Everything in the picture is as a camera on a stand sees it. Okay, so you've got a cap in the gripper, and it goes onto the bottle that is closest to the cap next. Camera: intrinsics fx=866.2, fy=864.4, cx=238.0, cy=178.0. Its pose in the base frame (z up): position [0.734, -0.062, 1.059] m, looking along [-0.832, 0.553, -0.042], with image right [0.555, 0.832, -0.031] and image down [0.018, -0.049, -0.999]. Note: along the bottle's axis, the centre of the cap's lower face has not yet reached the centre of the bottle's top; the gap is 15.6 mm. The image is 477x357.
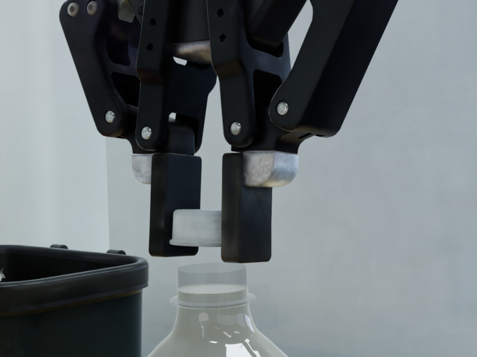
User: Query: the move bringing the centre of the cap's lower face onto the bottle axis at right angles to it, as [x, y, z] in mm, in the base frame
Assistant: [0.2, 0.1, 0.0]
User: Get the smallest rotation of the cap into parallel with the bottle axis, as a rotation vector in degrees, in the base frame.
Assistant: [4, 2, 0]
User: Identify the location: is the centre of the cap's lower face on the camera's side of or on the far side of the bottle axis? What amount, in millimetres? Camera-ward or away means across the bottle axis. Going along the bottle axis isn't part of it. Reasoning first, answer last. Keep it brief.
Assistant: Lower end at (210, 244), bottle at (212, 287)
Gap along the axis ≈ 15.6 mm
Pushed straight on, it lands at (211, 287)
Its miss has a component of 0.1 px away from the camera
Scale that way ≈ 0.47 px/mm
Offset = 0.1 / 0.47 = 0.2 mm
Answer: Far side, 0.2 mm
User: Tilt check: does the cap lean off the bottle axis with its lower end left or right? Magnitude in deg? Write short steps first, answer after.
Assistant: Lower end at (210, 244)
10 mm back along its center line: (210, 216)
If it were straight, that would be at (209, 216)
The difference has a component of 1.3 px right
At about 2.8 px/mm, that's 1.3 / 2.8 = 0.5 mm
Its rear end leans asin(0.5 / 10) = 3° that way, so its lower end points left
Answer: Left, 3°
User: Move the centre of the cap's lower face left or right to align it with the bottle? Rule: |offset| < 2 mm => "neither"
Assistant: neither
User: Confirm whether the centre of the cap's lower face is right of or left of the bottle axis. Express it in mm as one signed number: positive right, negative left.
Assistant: -0.2
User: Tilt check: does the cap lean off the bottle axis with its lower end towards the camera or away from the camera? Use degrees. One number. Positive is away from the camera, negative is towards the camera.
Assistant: -3
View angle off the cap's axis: 87°
